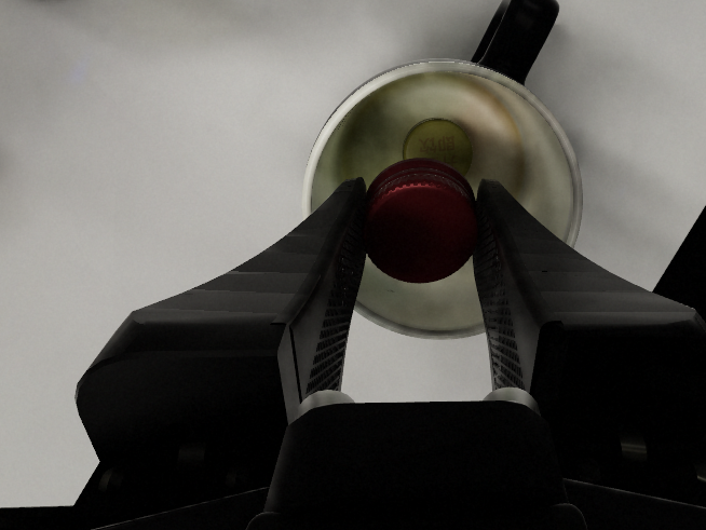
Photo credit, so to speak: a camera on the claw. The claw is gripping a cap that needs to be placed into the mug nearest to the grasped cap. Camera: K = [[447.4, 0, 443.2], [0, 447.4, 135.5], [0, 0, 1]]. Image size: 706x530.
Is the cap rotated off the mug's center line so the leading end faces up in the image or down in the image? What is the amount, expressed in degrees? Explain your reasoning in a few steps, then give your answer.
Leading end at (420, 209)
10 mm back along its center line: (420, 228)
If it were straight, that would be at (420, 219)
The difference has a component of 9.4 px down in the image
At about 3.91 px/mm, that's 9.4 / 3.91 = 2.4 mm
Its rear end leans asin(2.4 / 10) = 14° that way, so its leading end points up in the image
Answer: up, 14°
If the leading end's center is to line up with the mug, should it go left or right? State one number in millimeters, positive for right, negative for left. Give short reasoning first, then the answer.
Leading end at (420, 209), mug at (445, 204)
Gap along the axis ≈ 5.1 mm
Pushed straight in, it lands at (420, 205)
Its miss has a component of 25.0 px left
Scale that way ≈ 3.52 px/mm
Offset = 25.0 / 3.52 = 7.1 mm
Answer: 7.1
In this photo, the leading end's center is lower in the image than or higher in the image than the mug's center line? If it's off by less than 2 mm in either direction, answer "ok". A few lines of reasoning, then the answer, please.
Leading end at (420, 209), mug at (445, 204)
Gap along the axis ≈ 5.1 mm
Pushed straight in, it lands at (420, 205)
Its miss has a component of 0.4 px down in the image
Scale that way ≈ 3.46 px/mm
Offset = 0.4 / 3.46 = 0.1 mm
Answer: ok
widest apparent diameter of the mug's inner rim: 266 px
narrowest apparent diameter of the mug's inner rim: 260 px
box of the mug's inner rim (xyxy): [310, 70, 575, 332]
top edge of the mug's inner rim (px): (445, 70)
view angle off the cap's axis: 28°
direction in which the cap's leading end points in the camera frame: [-0.06, -0.32, 0.95]
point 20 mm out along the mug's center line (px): (449, 224)
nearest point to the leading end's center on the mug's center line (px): (446, 209)
